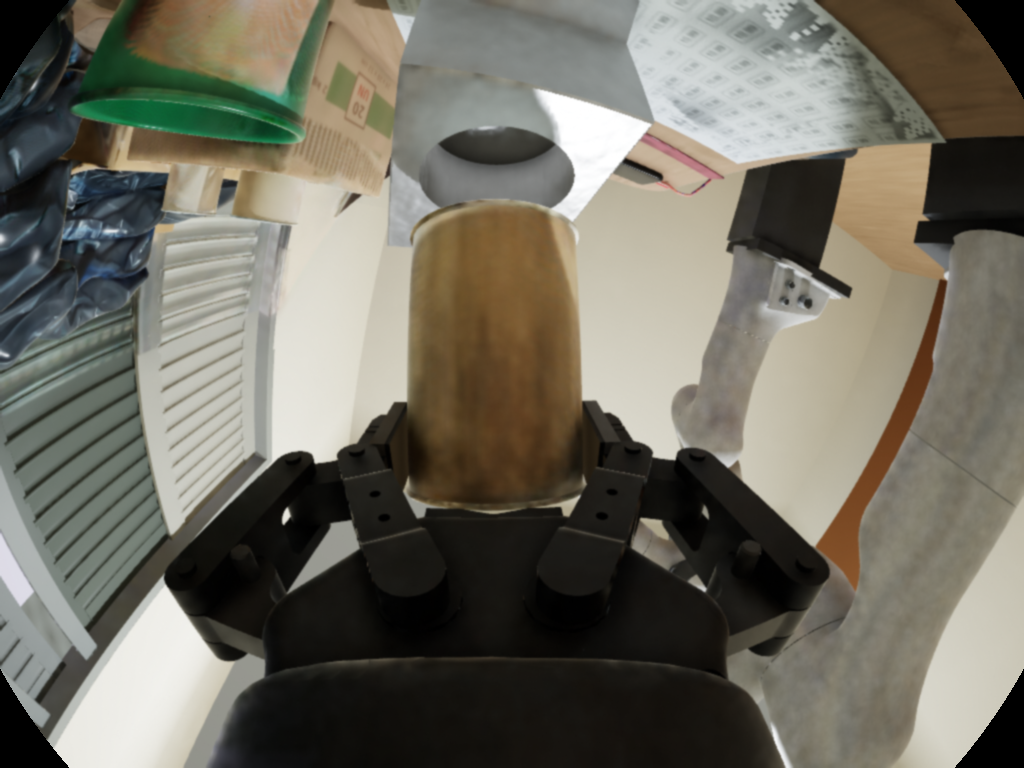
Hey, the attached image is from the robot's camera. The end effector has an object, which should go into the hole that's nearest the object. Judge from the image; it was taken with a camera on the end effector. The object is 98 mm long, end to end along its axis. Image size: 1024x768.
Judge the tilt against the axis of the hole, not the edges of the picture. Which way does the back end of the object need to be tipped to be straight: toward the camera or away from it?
The back end needs to be tipped toward the camera.

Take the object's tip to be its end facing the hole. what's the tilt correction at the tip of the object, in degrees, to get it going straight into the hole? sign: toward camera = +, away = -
-8°

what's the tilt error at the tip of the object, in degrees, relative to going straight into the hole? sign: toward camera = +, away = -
+8°

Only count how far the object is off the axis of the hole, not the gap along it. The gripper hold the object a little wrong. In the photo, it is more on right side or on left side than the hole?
Left side
